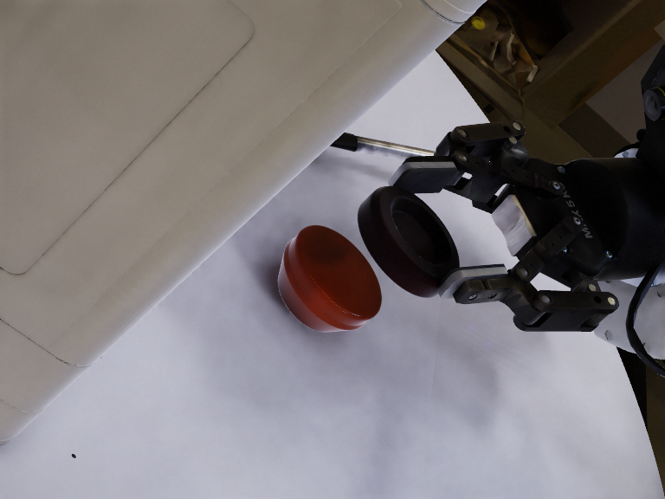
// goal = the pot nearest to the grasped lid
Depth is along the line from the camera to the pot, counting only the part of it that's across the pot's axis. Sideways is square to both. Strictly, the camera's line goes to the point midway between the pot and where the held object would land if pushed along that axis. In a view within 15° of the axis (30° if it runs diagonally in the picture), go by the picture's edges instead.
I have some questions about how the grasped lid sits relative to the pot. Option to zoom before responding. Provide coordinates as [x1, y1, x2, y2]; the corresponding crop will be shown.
[280, 180, 530, 430]
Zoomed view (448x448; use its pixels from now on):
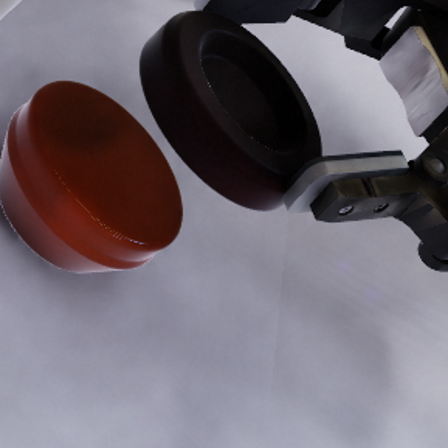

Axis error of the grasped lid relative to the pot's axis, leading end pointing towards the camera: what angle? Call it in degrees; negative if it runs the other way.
0.5

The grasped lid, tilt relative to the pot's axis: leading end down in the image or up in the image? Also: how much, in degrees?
Up, 0.9°

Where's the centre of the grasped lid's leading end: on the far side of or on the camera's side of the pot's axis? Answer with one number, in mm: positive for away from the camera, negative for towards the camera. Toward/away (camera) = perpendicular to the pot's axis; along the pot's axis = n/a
-6

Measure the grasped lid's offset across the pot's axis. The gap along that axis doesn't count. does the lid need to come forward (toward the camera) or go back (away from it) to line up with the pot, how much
back, 6 mm

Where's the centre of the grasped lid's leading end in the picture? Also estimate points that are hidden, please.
(214, 123)

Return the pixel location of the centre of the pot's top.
(110, 161)

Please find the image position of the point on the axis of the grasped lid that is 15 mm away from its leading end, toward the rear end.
(248, 95)

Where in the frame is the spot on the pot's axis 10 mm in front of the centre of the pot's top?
(131, 144)

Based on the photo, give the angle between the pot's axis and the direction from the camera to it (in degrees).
59.4°

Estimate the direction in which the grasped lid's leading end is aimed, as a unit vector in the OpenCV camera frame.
[-0.67, 0.55, 0.50]

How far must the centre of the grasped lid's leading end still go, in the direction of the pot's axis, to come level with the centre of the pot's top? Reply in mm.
41 mm

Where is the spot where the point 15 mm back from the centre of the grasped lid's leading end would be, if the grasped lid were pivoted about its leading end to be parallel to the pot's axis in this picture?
(248, 95)

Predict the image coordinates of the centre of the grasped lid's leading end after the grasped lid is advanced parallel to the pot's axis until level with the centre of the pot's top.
(126, 196)
